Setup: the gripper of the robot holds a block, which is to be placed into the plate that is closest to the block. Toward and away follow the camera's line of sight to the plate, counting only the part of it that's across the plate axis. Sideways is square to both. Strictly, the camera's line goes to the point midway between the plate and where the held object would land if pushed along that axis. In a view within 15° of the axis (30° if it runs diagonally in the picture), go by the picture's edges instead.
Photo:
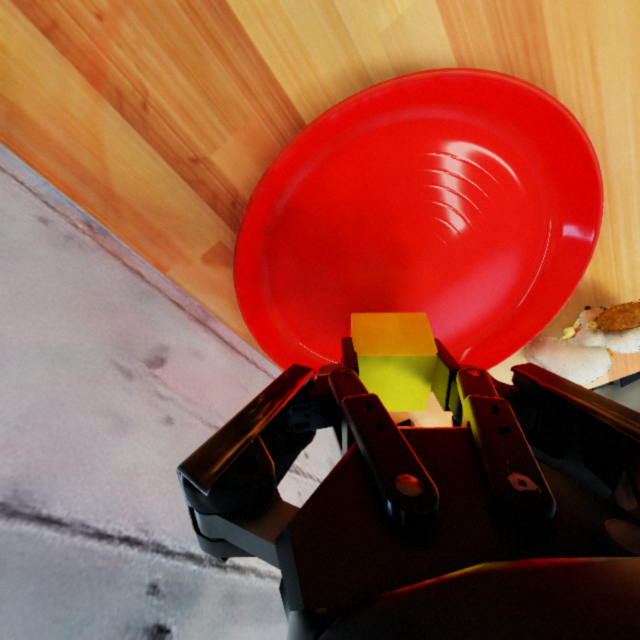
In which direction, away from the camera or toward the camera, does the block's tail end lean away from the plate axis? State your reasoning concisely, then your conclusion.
Leading end at (385, 342)
20 mm back along its center line: (391, 364)
If it were straight, that would be at (393, 368)
The difference has a component of 3.6 px toward the camera
At about 1.29 px/mm, that's 3.6 / 1.29 = 2.8 mm
Its tail end leans asin(2.8 / 20) = 8° that way, so its leading end points away from the camera
Answer: toward

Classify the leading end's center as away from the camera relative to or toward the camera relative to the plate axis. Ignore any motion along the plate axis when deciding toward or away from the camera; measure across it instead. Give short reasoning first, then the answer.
Leading end at (385, 342), plate at (408, 293)
Gap along the axis ≈ 6.8 mm
Pushed straight in, it lands at (382, 334)
Its miss has a component of 29.7 px away from the camera
Scale that way ≈ 1.35 px/mm
Offset = 29.7 / 1.35 = 22.0 mm
Answer: away

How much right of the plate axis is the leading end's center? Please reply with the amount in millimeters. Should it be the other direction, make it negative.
-20.7

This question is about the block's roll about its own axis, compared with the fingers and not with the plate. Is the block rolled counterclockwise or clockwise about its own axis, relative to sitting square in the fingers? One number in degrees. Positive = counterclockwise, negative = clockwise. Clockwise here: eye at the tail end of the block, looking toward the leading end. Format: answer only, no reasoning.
-2
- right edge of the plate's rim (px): (598, 223)
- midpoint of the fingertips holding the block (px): (387, 352)
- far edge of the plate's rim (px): (438, 388)
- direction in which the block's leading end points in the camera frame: [0.02, -0.51, 0.86]
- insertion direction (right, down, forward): [-0.03, -0.62, 0.78]
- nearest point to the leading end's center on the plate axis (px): (411, 300)
